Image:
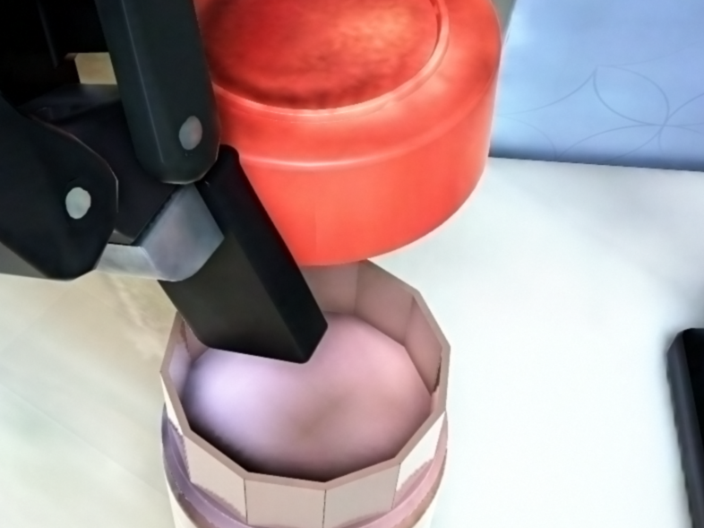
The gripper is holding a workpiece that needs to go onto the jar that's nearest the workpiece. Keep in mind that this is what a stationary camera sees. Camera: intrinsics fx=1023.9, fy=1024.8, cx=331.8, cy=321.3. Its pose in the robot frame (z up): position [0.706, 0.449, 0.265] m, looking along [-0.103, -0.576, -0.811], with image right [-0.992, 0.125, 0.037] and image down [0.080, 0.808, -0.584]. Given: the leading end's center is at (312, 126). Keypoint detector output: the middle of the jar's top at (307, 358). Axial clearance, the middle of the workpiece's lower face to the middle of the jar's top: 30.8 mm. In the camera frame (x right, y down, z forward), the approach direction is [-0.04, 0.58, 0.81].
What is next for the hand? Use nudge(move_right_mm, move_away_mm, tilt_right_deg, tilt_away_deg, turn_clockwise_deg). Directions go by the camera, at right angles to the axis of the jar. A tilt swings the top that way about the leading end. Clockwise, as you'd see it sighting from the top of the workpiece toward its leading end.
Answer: nudge(0.3, -23.0, 2, 1, 0)

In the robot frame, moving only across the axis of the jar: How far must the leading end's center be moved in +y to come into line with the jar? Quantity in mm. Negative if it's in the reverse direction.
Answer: 23

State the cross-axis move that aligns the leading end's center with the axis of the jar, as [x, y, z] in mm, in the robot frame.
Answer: [2.8, 22.8, 0.0]

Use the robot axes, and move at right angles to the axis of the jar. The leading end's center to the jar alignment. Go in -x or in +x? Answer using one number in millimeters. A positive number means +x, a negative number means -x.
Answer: 3

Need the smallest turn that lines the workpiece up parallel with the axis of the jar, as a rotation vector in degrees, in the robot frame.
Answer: [1, -2, 0]

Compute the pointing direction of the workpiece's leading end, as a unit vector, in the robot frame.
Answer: [-0.04, -0.02, -1.00]

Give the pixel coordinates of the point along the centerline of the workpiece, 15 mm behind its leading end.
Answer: (310, 51)

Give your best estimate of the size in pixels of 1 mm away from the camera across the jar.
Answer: 5.0

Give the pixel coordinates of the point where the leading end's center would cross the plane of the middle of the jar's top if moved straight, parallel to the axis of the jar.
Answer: (308, 252)

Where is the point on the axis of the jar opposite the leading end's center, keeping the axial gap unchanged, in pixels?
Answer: (310, 239)
